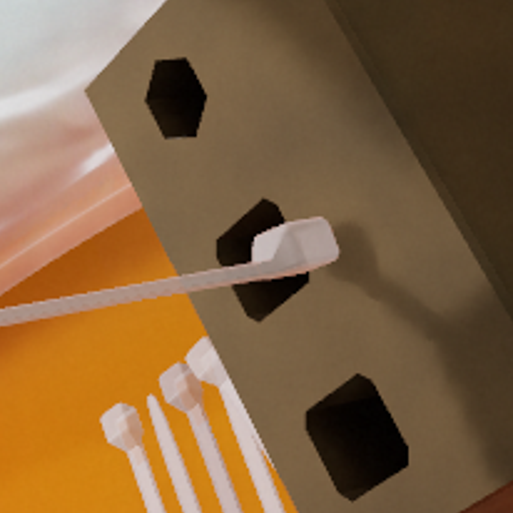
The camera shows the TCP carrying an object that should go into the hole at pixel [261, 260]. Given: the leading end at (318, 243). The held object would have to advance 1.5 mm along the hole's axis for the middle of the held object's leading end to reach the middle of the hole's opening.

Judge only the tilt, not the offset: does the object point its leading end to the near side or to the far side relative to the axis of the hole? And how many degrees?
0°
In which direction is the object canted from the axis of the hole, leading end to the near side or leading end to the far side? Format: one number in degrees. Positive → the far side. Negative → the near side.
0
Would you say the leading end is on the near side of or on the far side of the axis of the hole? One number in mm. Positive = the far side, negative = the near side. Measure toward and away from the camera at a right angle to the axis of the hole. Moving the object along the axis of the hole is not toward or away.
-7.5
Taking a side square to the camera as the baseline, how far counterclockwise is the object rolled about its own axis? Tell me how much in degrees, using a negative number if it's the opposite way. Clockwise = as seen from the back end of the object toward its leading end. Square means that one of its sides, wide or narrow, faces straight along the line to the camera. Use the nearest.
9
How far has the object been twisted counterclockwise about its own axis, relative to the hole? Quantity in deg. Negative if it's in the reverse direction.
-13
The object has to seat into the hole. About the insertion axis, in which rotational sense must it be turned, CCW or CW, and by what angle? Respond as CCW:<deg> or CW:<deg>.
CCW:13
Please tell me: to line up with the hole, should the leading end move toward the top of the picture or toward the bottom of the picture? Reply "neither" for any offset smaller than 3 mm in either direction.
neither
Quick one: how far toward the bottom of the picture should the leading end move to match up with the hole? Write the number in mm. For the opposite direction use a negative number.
0.5
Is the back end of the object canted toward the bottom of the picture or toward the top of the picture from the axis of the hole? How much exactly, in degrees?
0°
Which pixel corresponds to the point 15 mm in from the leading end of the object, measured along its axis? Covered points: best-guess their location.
(151, 273)
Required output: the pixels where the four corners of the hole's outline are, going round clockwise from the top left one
(210, 245), (269, 192), (315, 276), (252, 327)
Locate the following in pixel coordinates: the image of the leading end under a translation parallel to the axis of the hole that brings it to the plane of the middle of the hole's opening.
(334, 241)
